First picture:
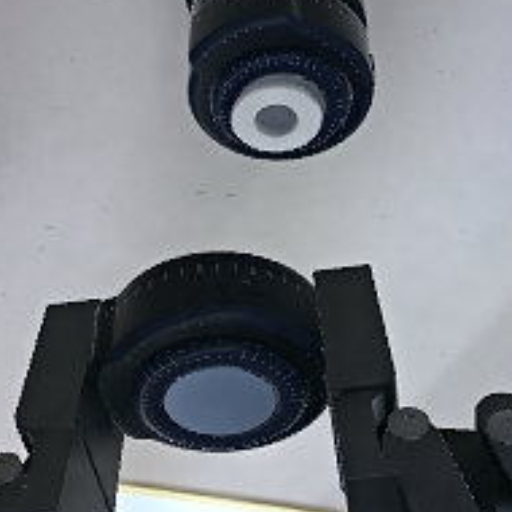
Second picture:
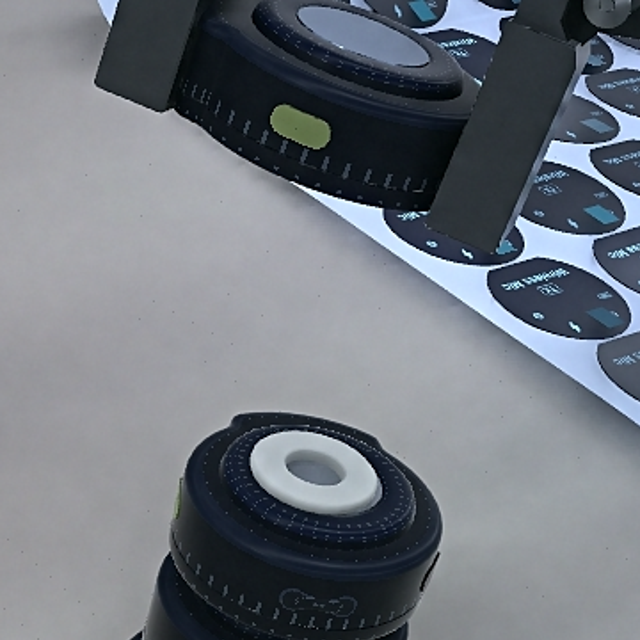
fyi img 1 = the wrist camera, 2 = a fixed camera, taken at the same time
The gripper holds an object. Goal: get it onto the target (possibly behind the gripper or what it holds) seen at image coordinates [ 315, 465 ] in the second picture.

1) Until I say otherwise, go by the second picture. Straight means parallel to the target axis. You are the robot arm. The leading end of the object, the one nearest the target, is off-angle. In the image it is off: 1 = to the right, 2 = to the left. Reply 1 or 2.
2
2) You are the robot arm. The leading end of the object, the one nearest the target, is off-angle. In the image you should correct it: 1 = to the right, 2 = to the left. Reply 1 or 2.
1
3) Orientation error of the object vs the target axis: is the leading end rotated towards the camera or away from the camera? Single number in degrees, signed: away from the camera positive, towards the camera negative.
-7.1
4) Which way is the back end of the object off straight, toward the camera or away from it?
Away from the camera, by 7.1°.
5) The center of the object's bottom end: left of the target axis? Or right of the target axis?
left
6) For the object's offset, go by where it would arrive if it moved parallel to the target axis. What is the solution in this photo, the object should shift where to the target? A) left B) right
B
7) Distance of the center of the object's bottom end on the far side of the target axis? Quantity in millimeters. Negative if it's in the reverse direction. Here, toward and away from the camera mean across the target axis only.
0.4
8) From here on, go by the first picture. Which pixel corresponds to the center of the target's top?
[276, 121]
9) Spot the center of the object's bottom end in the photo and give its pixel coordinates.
[213, 328]
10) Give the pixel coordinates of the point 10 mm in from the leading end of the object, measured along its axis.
[213, 389]
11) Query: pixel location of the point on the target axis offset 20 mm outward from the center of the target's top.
[278, 221]
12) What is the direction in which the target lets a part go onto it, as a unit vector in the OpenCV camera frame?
[0.01, -0.79, 0.62]
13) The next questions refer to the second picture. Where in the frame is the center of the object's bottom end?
[315, 143]
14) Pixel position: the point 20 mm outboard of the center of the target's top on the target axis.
[361, 310]
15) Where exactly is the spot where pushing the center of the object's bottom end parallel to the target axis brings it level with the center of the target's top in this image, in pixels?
[235, 441]
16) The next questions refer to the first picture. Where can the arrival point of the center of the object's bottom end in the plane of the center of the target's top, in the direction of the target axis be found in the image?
[219, 131]
